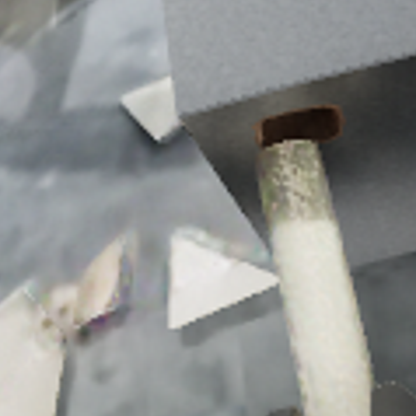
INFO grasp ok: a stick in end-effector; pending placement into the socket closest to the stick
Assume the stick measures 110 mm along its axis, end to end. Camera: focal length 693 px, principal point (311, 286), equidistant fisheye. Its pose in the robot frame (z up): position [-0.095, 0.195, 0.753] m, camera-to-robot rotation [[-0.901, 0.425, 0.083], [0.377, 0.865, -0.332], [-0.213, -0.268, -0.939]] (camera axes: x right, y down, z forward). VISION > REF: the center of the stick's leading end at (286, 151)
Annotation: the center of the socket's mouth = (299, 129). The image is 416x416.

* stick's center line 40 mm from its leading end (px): (335, 376)
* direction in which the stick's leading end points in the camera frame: [-0.20, -0.92, 0.33]
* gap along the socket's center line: 1 mm
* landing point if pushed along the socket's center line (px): (284, 145)
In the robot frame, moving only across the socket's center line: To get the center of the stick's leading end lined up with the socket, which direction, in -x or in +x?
-x
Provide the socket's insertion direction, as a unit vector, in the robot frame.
[-0.19, -0.98, 0.00]
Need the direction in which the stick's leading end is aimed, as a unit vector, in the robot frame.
[-0.18, -0.98, -0.02]
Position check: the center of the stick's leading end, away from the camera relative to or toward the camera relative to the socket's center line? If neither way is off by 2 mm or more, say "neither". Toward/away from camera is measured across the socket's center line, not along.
away
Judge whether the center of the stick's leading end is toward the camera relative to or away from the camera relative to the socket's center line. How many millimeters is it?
away, 4 mm
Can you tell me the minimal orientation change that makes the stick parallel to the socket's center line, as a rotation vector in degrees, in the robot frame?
[-1, 0, 0]
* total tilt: 1 deg
